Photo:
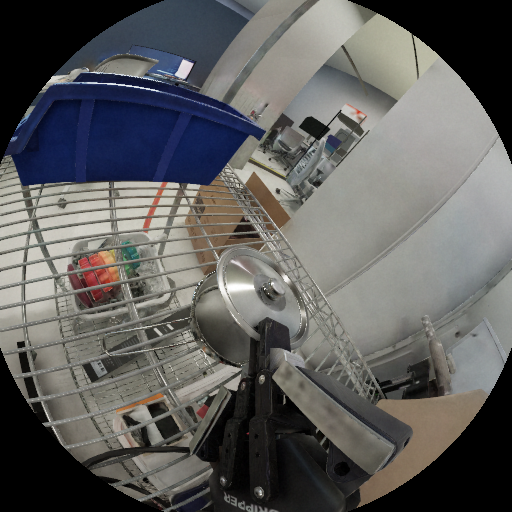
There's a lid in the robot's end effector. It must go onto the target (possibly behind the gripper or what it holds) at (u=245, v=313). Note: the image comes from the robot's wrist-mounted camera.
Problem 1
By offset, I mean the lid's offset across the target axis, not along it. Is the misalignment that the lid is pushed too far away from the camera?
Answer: Yes
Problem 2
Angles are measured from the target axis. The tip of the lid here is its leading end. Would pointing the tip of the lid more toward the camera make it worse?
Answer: Yes
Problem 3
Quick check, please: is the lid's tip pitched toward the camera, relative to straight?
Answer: Yes
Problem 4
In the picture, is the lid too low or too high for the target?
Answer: It's too high in the picture.
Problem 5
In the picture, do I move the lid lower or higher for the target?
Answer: Move it lower in the picture.
